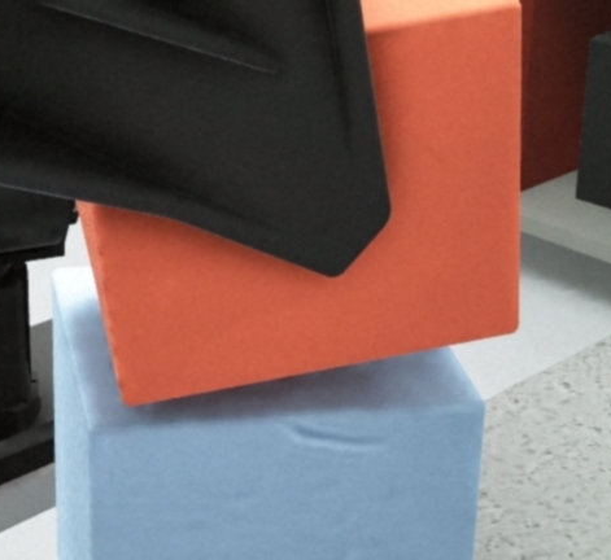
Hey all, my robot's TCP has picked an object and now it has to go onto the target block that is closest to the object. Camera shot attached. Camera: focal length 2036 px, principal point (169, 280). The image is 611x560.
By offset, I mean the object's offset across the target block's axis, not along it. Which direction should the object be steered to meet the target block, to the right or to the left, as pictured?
It should be steered to the left.
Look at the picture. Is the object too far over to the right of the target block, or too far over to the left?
right
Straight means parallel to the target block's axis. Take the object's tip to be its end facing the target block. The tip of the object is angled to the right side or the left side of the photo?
It is angled to the right side.
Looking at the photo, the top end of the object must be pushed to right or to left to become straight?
right
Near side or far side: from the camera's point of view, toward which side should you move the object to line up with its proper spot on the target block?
Far side
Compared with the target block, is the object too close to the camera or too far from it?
Too close
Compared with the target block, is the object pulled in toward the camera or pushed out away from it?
Pulled in
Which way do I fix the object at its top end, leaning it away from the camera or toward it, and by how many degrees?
Away from the camera, 14.8°
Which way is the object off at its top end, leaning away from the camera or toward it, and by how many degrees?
Toward the camera, 14.8°
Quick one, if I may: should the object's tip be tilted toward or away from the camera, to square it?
Toward
